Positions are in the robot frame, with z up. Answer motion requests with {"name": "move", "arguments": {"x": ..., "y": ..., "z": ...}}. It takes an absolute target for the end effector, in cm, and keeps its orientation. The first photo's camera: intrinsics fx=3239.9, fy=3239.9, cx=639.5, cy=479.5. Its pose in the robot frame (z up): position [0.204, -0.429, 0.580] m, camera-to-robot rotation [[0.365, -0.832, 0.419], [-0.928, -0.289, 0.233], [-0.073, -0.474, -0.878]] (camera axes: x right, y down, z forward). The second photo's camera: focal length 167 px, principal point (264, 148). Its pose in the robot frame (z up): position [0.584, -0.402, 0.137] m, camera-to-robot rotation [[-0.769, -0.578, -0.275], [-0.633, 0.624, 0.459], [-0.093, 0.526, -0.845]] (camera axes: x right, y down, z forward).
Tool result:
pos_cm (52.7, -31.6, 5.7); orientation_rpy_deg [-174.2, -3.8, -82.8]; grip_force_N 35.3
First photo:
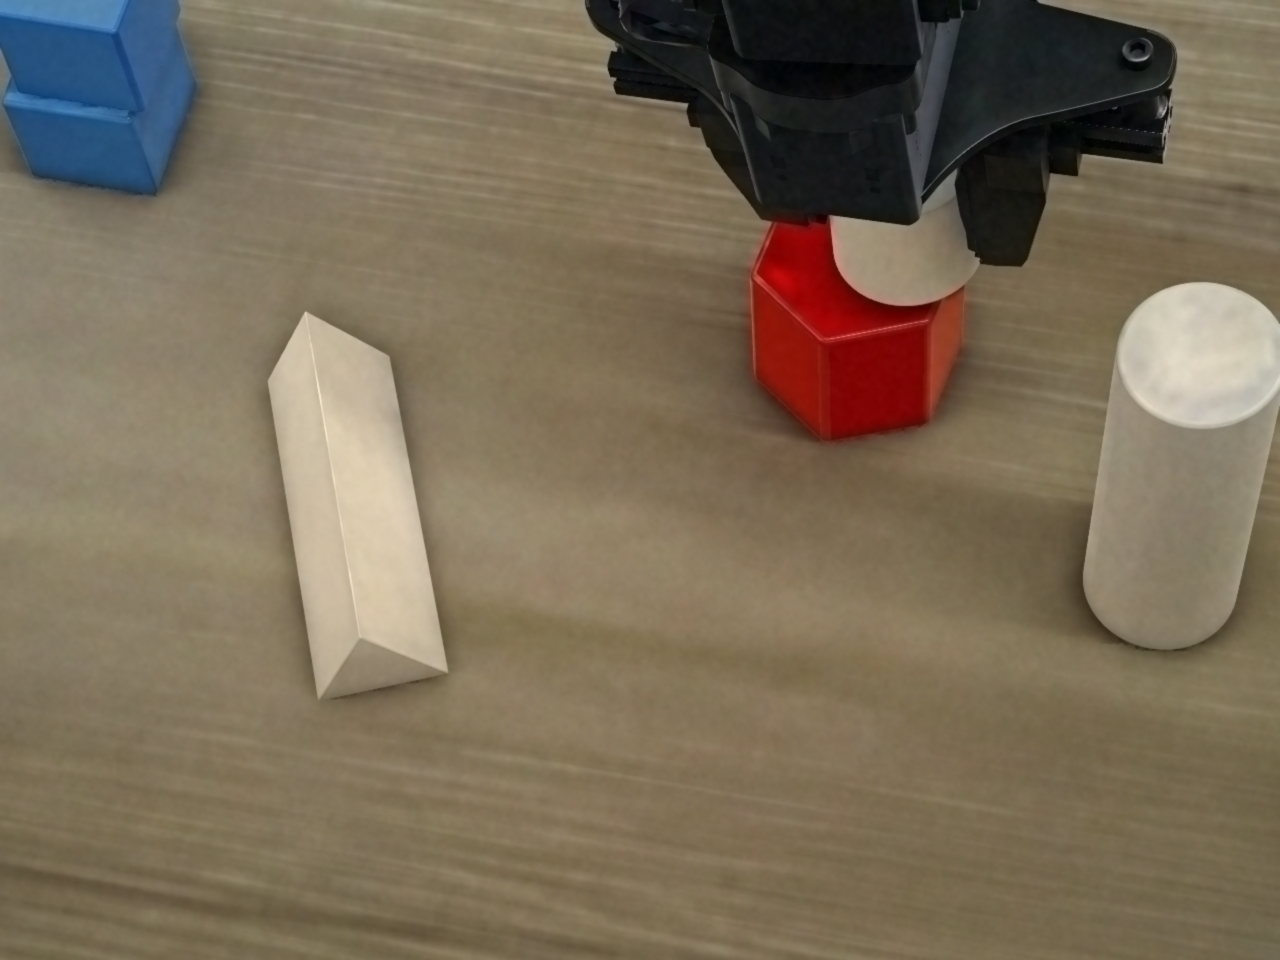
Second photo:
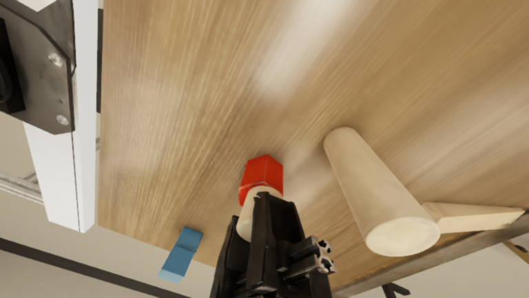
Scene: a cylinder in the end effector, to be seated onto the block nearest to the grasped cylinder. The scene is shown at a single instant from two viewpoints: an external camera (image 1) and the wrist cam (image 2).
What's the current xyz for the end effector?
(52.7, -31.6, 5.7)
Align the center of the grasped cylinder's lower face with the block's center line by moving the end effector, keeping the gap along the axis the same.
{"name": "move", "arguments": {"x": 52.5, "y": -30.6, "z": 5.7}}
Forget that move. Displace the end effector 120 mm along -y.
{"name": "move", "arguments": {"x": 52.7, "y": -43.6, "z": 5.7}}
